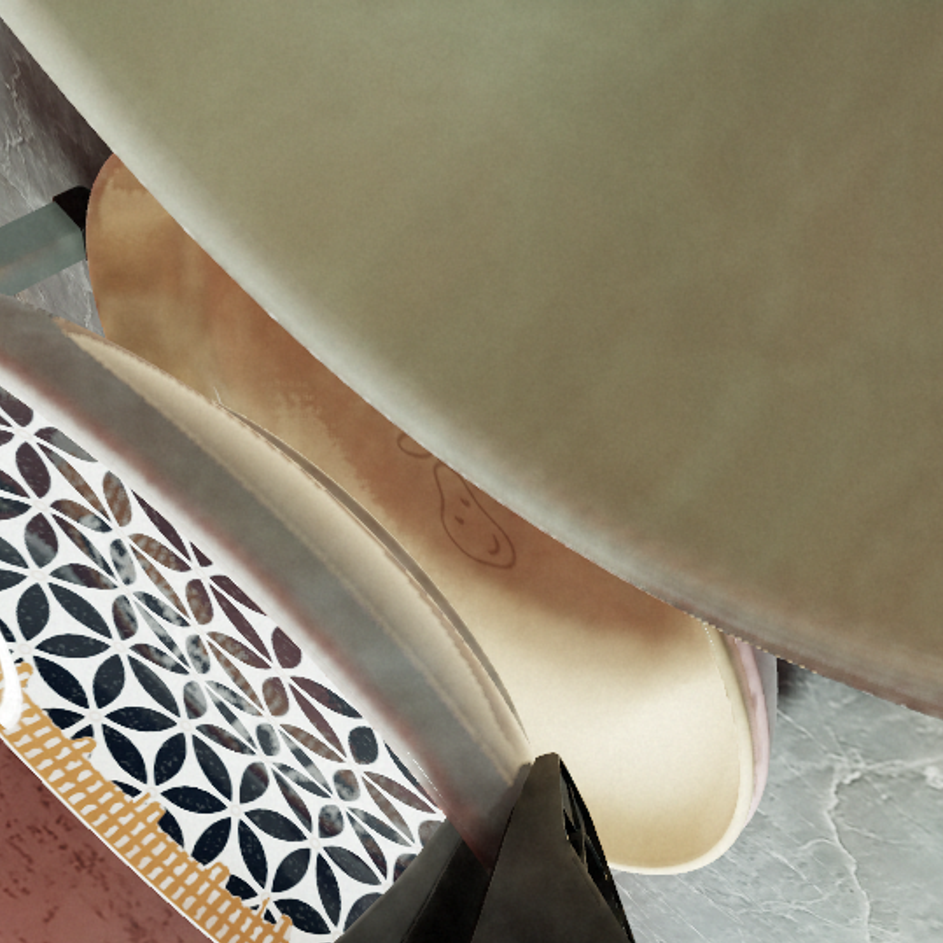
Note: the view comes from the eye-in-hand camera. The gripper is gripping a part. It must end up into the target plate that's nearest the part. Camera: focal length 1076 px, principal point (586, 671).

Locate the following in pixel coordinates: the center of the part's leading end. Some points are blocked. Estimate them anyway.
(302, 647)
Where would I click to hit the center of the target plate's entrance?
(393, 572)
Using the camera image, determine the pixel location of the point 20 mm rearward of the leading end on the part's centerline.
(231, 709)
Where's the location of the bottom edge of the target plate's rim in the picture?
(654, 867)
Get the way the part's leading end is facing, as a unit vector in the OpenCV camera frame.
[0.57, -0.64, 0.52]
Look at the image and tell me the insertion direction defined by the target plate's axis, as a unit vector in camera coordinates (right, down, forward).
[0.62, -0.65, 0.44]
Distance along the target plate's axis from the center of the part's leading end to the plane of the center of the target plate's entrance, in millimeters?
31.5 mm
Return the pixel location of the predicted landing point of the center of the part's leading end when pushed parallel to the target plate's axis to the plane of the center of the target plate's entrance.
(406, 557)
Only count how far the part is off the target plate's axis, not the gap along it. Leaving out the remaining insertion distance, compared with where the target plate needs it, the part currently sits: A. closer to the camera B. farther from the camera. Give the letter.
A
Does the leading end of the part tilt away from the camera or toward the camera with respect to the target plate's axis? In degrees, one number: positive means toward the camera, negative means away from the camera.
-5
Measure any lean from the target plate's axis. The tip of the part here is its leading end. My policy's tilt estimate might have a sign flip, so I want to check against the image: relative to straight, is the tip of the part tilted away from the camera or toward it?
The tip is tilted away from the camera.
